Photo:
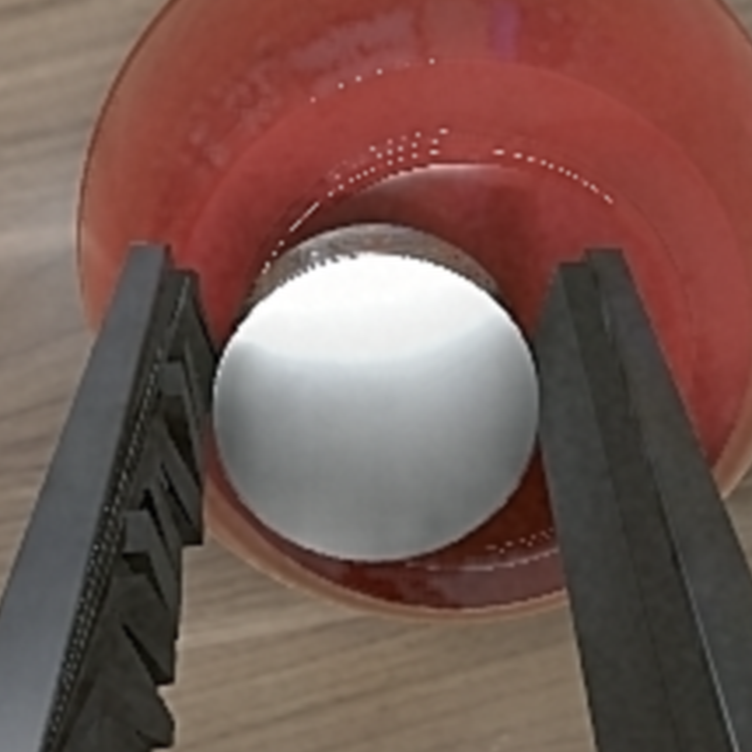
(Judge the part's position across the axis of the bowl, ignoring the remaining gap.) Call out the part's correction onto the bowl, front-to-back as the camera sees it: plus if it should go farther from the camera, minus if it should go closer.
+4.6 mm
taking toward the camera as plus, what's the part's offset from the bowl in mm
+4.6 mm
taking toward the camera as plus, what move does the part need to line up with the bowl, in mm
-4.6 mm
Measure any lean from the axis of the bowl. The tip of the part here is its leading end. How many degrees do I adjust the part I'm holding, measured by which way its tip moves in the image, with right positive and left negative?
4°
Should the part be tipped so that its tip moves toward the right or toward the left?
Its tip should move toward the right.
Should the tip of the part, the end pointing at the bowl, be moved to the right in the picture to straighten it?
Yes
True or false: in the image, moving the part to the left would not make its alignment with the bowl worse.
False
